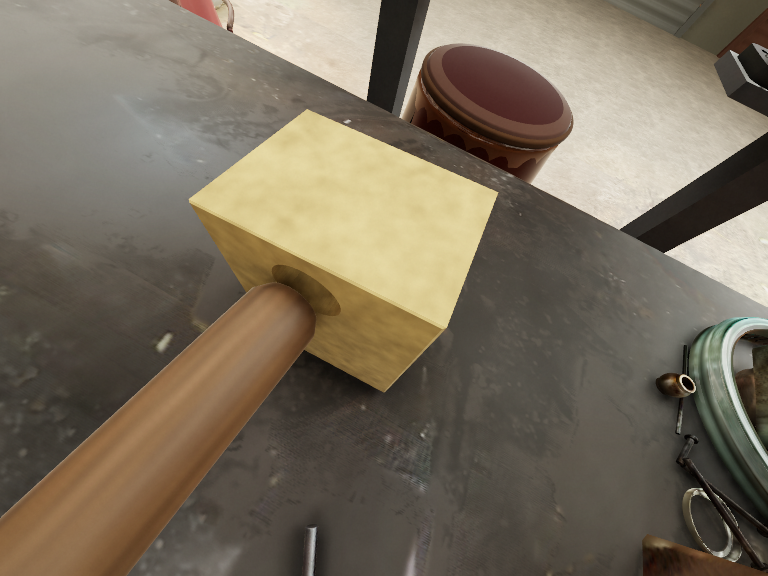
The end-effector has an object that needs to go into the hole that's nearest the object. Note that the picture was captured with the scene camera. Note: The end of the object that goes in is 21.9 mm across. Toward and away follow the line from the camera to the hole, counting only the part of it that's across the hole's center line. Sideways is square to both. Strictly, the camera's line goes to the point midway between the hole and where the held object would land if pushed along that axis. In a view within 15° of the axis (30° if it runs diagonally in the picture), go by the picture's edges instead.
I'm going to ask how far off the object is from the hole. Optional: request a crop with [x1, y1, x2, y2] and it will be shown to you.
[0, 106, 470, 576]
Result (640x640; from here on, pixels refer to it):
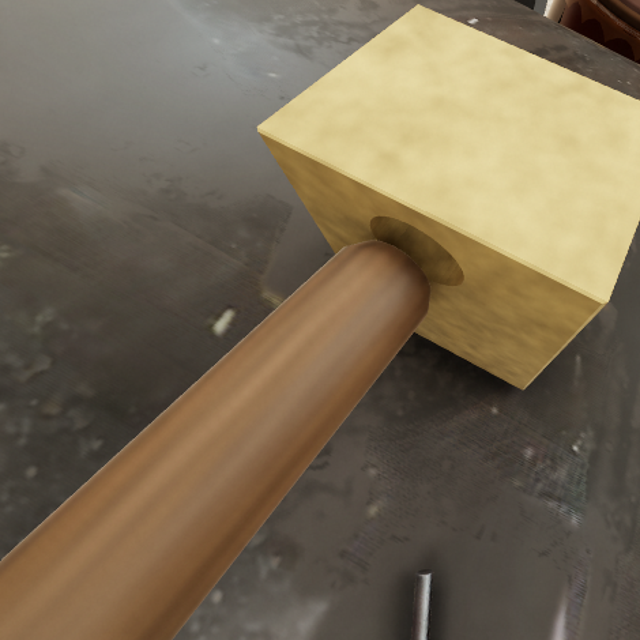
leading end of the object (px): (399, 268)
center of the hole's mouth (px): (417, 253)
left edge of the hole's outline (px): (370, 221)
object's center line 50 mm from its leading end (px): (161, 524)
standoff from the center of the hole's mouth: 3.3 mm
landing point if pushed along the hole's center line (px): (408, 257)

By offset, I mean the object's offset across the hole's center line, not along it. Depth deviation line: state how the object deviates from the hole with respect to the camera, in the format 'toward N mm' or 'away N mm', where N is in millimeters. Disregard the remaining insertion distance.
away 4.9 mm

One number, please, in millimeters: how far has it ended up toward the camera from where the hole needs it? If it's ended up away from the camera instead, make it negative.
-4.9 mm

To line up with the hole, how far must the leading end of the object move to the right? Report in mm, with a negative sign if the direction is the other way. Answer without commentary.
1.1

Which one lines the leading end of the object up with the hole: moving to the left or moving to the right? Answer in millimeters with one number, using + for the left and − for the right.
-1.1

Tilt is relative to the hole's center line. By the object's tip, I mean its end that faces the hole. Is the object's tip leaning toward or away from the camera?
It's leaning away from the camera.

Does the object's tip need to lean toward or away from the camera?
It needs to lean toward the camera.
